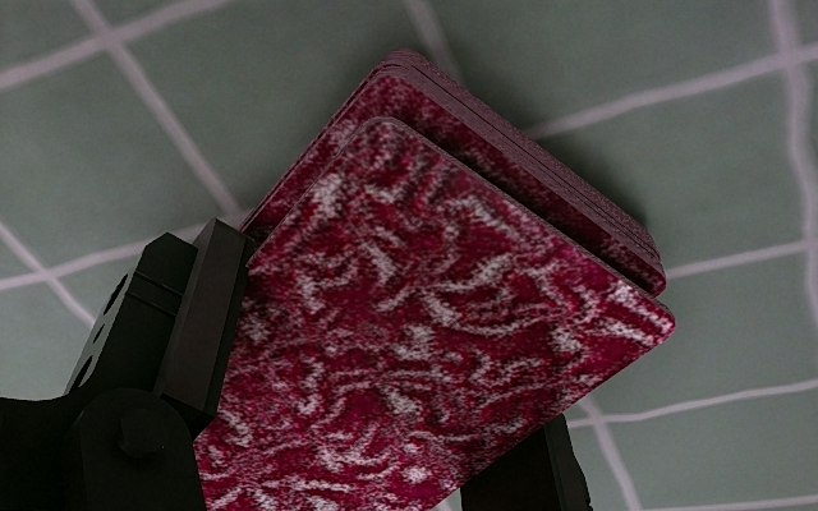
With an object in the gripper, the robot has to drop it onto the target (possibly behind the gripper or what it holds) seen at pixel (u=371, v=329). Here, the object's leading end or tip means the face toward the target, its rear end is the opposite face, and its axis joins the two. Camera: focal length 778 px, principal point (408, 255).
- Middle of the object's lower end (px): (360, 389)
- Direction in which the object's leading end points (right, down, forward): [-0.03, -0.61, 0.79]
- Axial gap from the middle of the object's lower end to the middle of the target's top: 13.4 mm
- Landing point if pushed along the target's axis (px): (371, 330)

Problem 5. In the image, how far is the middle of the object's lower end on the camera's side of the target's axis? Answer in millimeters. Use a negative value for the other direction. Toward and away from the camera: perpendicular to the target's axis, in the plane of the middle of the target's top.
-0.1

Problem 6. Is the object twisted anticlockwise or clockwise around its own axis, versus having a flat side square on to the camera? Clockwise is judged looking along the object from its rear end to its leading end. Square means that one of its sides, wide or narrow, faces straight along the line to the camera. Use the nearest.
Clockwise

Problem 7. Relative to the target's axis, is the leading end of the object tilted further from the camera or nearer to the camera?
Further

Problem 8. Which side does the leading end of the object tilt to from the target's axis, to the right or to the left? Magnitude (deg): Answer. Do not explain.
Left, 7°

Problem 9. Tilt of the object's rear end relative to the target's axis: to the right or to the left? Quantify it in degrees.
Right, 7°
